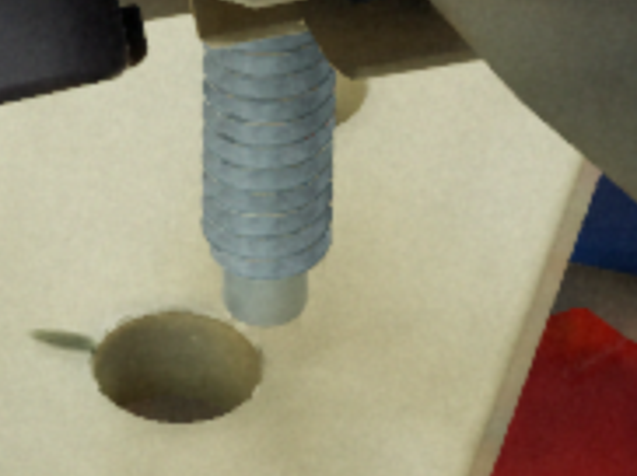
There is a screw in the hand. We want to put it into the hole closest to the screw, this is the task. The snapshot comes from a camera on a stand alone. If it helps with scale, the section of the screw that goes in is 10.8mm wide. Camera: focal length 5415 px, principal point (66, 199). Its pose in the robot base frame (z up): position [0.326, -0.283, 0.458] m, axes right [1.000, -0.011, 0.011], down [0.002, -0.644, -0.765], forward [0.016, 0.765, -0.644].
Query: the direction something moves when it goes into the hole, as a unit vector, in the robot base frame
[0.00, 0.00, -1.00]
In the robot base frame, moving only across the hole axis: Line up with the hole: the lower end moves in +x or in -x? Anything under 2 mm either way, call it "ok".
-x
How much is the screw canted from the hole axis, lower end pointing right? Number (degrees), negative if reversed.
1
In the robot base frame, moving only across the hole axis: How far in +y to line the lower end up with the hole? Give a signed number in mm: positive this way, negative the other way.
-1
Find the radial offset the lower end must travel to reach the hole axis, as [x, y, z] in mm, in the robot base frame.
[-7.3, -1.1, 0.0]
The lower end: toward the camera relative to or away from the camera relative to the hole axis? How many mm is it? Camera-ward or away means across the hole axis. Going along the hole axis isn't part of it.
Away, 2 mm
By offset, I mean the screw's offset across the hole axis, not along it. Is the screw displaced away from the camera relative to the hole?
Yes
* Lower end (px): (264, 302)
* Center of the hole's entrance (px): (177, 364)
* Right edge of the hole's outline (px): (261, 368)
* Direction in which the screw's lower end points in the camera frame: [0.01, 0.77, 0.64]
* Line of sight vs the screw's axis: 49°
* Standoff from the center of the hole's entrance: 6 mm
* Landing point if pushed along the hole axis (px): (262, 356)
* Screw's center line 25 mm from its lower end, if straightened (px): (275, 72)
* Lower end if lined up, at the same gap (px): (178, 310)
